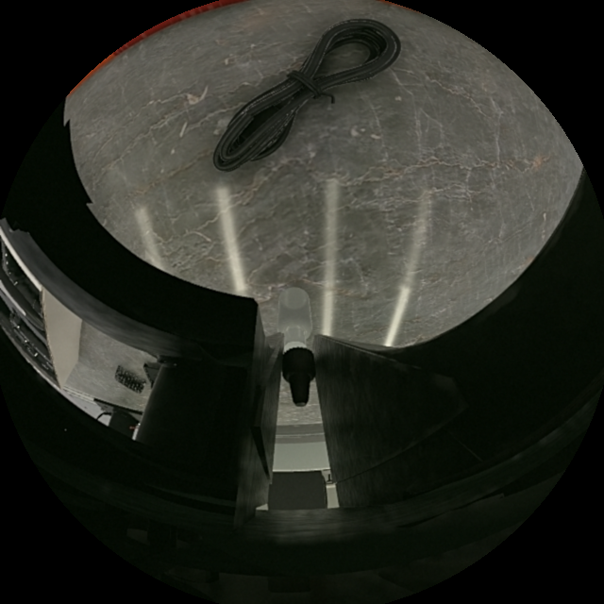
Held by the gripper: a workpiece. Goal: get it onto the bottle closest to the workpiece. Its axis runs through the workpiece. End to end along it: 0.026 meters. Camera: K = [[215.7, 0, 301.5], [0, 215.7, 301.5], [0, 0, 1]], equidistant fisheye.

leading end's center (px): (298, 356)
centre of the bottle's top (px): (295, 348)
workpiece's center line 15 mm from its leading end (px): (299, 383)
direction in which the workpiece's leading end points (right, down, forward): [-0.05, -0.62, 0.78]
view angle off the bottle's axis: 50°
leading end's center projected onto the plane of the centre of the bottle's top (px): (297, 343)
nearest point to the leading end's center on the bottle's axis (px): (295, 362)

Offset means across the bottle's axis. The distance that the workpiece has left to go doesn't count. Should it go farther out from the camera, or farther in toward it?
Farther out from the camera, 4.4 mm.

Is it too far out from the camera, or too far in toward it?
Too far in toward the camera, 4.4 mm.

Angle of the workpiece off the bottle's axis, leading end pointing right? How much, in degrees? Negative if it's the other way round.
-1

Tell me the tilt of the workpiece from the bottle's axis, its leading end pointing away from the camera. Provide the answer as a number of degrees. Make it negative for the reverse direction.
0
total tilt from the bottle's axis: 1°
